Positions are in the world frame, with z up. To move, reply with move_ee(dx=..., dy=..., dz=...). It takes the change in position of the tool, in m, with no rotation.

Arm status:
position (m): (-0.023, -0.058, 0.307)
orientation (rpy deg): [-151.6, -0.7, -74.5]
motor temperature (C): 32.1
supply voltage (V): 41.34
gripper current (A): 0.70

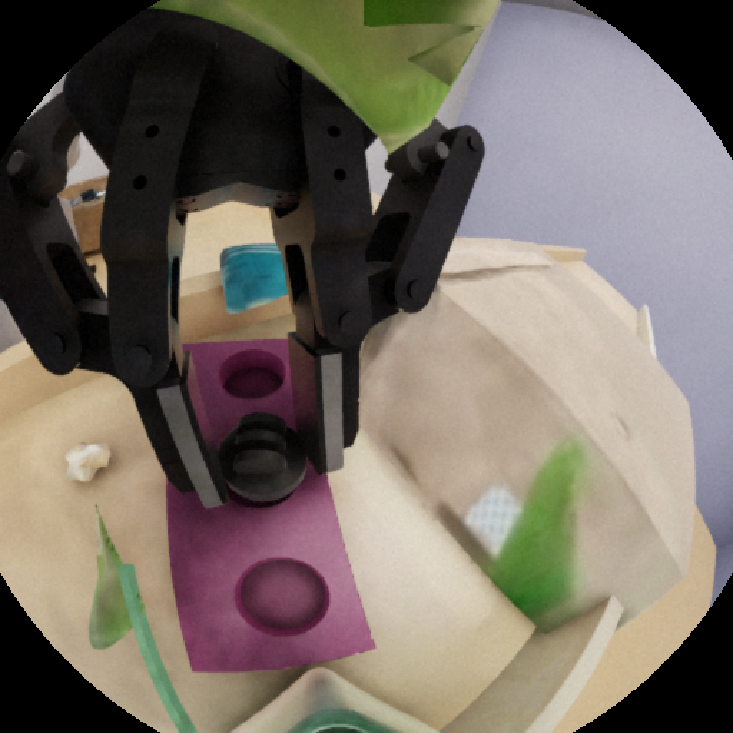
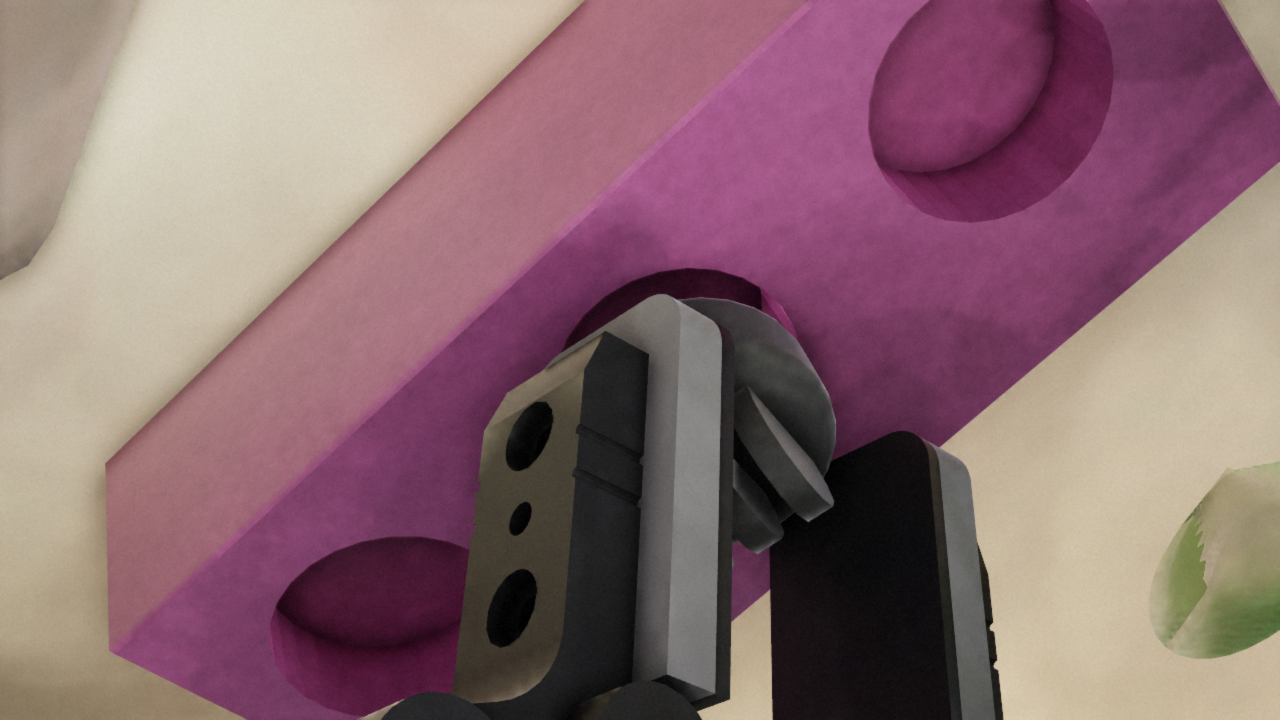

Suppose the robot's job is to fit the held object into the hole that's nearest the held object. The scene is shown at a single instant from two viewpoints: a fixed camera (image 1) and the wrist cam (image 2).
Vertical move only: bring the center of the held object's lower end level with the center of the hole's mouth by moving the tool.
move_ee(dx=0.000, dy=0.000, dz=-0.006)
